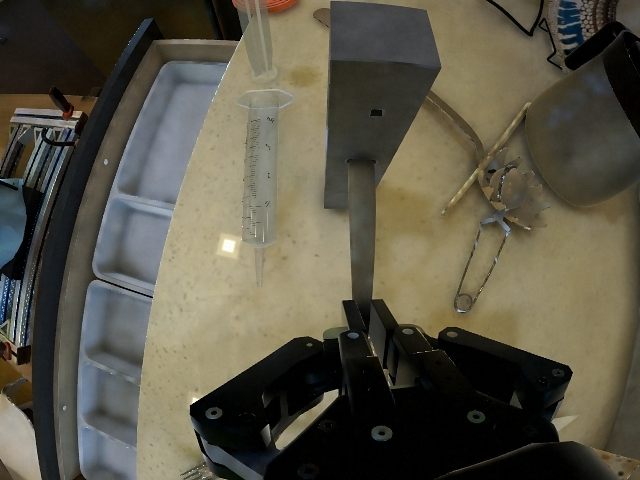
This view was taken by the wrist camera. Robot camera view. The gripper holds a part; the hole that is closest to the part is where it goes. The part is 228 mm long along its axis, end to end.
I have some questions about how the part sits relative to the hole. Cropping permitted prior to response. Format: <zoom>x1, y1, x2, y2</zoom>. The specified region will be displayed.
<zoom>290, 130, 430, 270</zoom>
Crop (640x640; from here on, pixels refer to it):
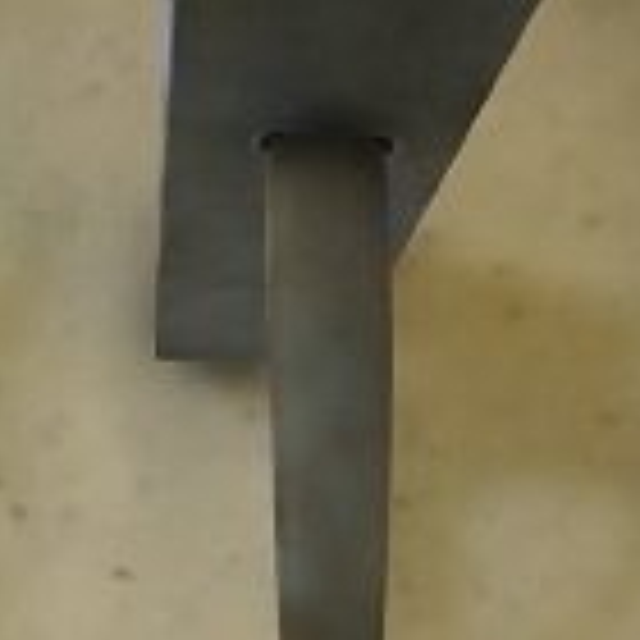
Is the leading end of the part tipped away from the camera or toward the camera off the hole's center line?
Toward
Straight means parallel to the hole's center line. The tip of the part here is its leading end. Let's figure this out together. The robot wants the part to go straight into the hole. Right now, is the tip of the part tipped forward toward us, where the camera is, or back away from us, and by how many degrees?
Forward toward us, 9 degrees.
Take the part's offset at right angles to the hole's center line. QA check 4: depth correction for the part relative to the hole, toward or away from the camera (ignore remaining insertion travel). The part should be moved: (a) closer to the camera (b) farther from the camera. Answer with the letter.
b
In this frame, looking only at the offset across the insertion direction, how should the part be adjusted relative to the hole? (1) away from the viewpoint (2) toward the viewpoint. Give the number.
1
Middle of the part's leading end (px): (326, 133)
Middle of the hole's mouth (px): (327, 145)
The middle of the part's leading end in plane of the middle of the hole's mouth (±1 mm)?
Yes
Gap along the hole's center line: 0.2 mm
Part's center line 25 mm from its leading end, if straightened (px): (330, 333)
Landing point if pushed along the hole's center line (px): (325, 131)
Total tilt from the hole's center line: 9°
